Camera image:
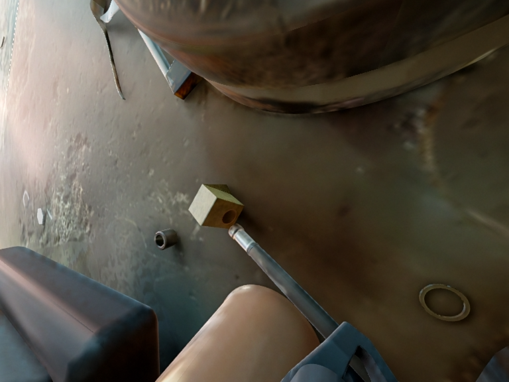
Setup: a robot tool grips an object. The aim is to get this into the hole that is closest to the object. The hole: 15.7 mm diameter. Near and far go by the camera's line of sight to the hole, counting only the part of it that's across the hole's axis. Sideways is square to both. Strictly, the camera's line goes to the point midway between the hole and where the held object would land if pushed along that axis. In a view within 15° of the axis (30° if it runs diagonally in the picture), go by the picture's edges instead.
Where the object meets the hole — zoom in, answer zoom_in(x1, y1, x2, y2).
zoom_in(200, 180, 300, 280)
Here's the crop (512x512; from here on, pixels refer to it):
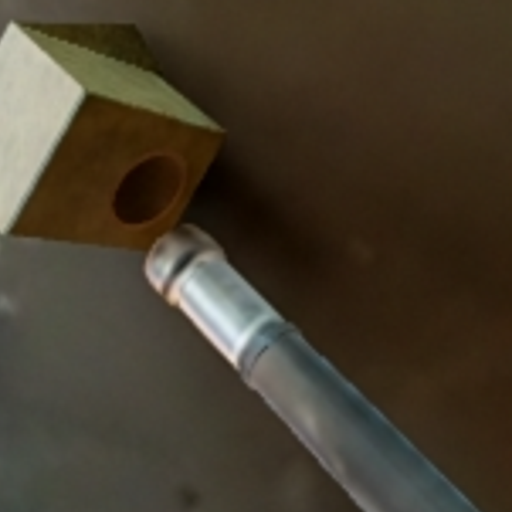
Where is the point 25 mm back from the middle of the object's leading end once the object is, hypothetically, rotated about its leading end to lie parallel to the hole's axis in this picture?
x=251, y=333
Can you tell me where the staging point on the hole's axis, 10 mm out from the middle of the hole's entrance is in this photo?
x=177, y=218
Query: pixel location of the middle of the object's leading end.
x=170, y=250
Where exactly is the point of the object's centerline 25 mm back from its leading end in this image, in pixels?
x=251, y=334
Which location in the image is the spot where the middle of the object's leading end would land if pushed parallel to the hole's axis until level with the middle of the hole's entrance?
x=143, y=221
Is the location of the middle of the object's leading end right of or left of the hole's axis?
Left
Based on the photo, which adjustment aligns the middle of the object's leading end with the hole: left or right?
Right
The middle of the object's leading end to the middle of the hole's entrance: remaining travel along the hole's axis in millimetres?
9.9 mm
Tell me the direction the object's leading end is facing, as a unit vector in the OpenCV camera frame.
[-0.64, -0.44, 0.63]
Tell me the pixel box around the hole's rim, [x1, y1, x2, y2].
[113, 155, 182, 224]
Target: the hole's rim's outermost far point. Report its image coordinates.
x=166, y=208
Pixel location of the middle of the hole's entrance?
x=148, y=190
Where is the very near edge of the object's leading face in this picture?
x=156, y=235
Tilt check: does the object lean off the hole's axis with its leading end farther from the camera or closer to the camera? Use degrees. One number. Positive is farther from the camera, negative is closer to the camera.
-1
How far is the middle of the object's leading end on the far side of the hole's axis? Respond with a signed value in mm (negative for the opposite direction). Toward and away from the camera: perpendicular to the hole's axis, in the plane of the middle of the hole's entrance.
5.6
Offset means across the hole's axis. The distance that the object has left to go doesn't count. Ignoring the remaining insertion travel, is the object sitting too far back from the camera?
Yes.
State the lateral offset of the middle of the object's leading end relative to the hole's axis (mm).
7.5
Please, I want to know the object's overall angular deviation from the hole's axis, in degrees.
1
